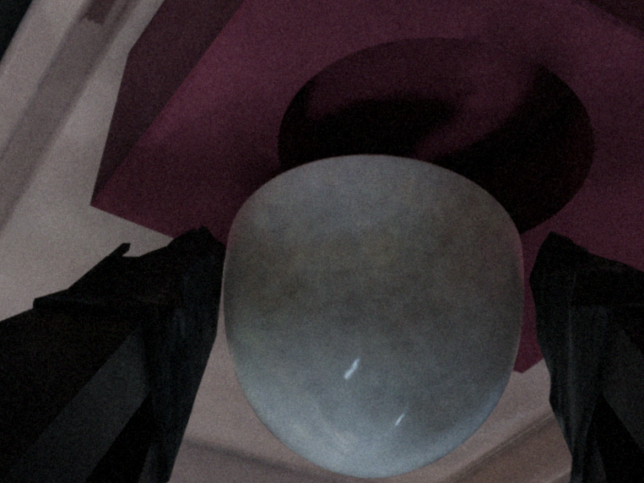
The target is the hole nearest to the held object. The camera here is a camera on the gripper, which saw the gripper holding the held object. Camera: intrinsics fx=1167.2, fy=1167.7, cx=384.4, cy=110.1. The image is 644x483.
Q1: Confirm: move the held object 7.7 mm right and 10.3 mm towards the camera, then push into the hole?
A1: No. Tilt the held object's rear end 2° away from the camera, pivoting on its leading end. Then make that move, and push it straight in.
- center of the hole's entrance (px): (434, 154)
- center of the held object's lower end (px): (373, 250)
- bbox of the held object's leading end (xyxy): [228, 147, 520, 336]
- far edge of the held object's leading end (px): (374, 336)
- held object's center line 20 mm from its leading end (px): (369, 381)
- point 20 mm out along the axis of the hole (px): (435, 281)
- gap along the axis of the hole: 7.7 mm
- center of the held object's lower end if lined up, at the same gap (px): (434, 201)
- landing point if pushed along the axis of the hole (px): (375, 204)
